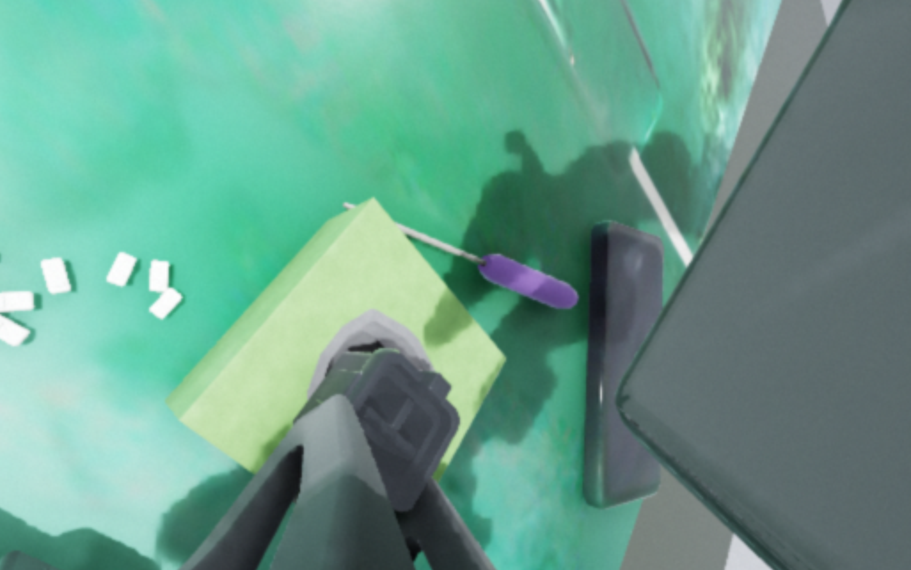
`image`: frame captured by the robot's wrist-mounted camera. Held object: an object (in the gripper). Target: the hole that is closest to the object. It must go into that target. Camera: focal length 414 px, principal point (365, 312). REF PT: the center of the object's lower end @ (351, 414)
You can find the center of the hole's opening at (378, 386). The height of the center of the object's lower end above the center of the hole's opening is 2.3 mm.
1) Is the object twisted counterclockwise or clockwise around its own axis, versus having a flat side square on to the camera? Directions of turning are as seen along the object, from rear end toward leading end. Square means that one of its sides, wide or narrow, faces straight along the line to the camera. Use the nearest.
clockwise

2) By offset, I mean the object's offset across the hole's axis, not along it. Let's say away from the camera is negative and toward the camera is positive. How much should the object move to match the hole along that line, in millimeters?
-8 mm

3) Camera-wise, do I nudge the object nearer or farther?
farther

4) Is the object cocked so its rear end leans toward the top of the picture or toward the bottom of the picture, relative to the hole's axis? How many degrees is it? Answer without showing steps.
0°

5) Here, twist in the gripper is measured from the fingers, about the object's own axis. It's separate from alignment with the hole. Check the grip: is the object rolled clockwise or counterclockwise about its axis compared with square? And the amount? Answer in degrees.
counterclockwise, 1°
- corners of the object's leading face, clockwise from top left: (344, 347), (405, 405), (357, 482), (286, 426)
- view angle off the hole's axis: 34°
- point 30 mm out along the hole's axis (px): (448, 399)
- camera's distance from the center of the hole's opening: 12.6 cm
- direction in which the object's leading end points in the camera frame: [-0.52, 0.05, 0.85]
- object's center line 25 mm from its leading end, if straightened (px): (405, 433)
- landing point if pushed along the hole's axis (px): (347, 413)
